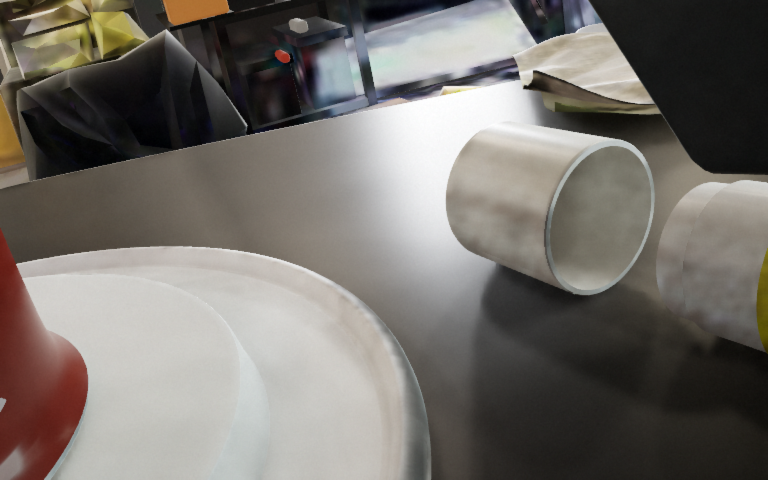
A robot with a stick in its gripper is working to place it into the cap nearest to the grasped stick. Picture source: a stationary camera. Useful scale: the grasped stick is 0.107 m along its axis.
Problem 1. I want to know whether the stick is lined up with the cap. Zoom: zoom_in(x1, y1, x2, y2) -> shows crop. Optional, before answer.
zoom_in(428, 40, 768, 380)
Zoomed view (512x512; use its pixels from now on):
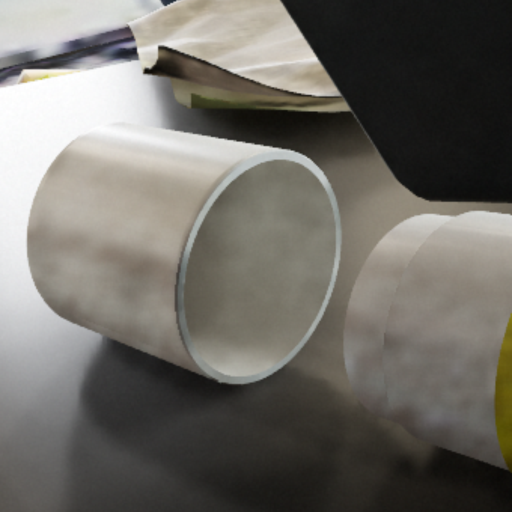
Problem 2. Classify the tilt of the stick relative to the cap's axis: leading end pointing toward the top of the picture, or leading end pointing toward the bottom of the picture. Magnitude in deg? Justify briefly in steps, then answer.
Leading end at (410, 317)
10 mm back along its center line: (489, 335)
If it were straight, that would be at (491, 340)
The difference has a component of 4.4 px toward the top of the picture
At about 9.34 px/mm, that's 4.4 / 9.34 = 0.5 mm
Its rear end leans asin(0.5 / 10) = 3° that way, so its leading end points toward the bottom of the picture
So: 3° down
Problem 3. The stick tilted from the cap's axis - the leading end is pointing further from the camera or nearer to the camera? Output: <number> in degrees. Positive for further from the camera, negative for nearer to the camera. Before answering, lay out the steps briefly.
If it were straight, the stick would be seen about 58° from end-on
It's seen about 55° from end-on
Its rear end leans 58 - 55 = 3° nearer to the camera, so its leading end points further from the camera
So: 3
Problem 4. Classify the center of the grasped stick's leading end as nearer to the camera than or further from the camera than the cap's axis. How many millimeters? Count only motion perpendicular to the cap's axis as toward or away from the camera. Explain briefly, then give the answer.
Leading end at (410, 317), cap at (263, 270)
Gap along the axis ≈ 19.8 mm
Pushed straight in, it lands at (274, 278)
Its miss has a component of 13.2 px further from the camera
Scale that way ≈ 5.04 px/mm
Offset = 13.2 / 5.04 = 2.6 mm
So: 2.6 mm further
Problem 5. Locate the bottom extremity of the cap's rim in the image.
(230, 376)
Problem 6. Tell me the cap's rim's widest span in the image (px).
223
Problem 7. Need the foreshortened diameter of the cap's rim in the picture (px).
142
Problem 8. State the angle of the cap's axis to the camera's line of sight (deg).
52
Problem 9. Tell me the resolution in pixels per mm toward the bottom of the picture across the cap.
8.0
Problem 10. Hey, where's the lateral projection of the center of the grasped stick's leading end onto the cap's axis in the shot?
(399, 308)
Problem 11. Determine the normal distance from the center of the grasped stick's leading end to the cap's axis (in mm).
2.7
